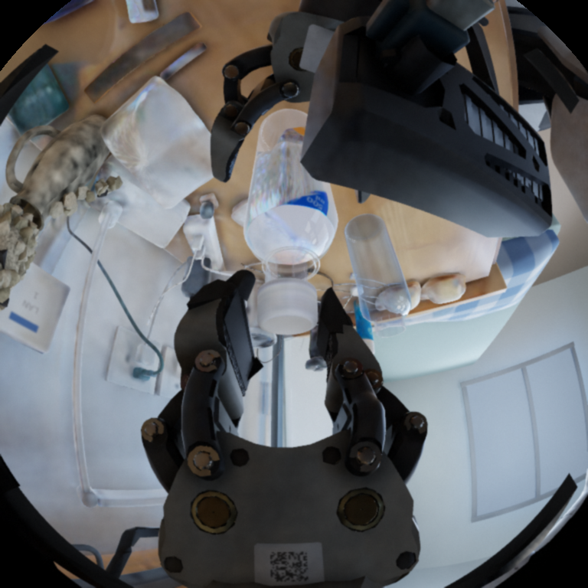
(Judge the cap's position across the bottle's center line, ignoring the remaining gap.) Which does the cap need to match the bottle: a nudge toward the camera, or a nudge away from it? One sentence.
It needs a nudge away from the camera.

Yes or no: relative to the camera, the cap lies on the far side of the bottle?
No

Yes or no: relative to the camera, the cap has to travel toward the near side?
No
